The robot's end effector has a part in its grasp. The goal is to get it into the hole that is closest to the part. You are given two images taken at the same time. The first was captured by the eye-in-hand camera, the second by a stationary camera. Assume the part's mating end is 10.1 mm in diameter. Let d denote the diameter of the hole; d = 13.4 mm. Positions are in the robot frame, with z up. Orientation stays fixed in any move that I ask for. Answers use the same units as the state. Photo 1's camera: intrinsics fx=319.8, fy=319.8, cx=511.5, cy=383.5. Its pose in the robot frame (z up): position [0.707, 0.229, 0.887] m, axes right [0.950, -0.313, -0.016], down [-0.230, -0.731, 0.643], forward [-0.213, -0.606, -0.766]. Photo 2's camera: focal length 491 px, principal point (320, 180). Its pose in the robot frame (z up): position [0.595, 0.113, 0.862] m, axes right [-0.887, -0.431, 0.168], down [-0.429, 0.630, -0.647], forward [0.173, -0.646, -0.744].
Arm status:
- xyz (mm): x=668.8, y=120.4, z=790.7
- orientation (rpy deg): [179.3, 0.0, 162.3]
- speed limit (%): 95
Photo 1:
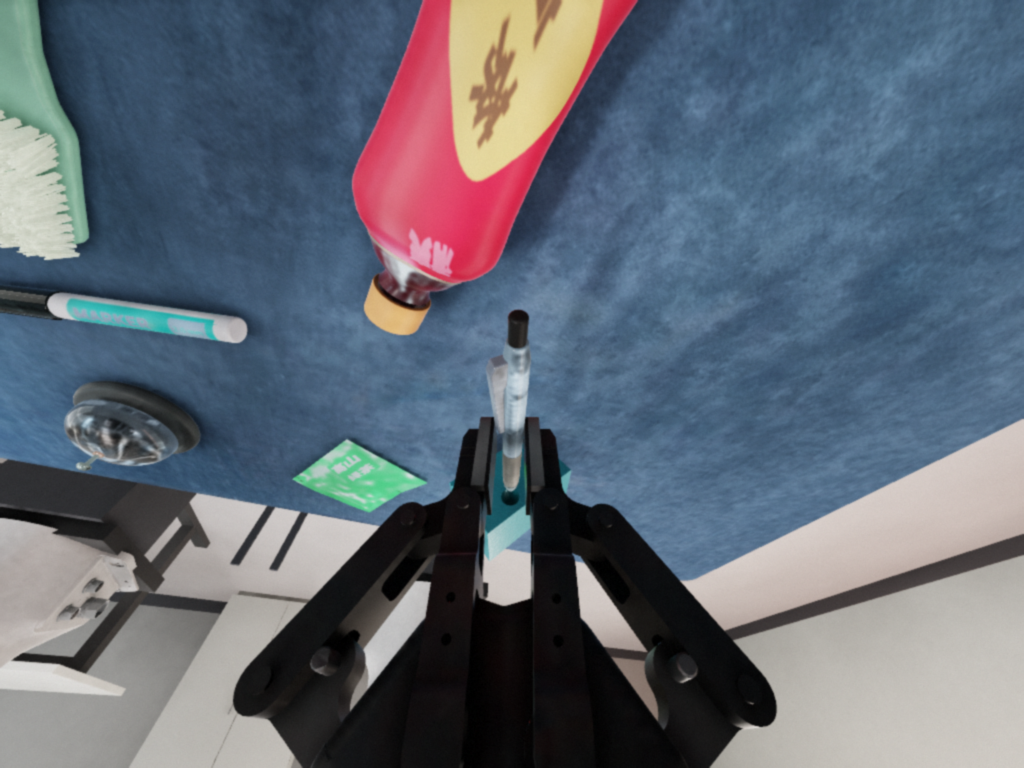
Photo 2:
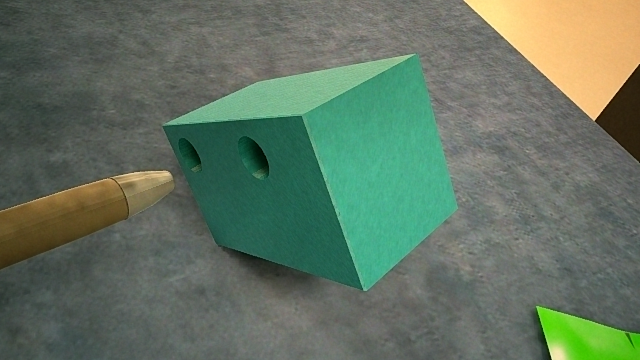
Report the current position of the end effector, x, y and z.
x=668.8, y=120.4, z=790.7

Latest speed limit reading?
95%

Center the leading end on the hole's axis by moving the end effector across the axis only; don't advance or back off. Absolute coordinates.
x=668.8, y=120.4, z=781.7
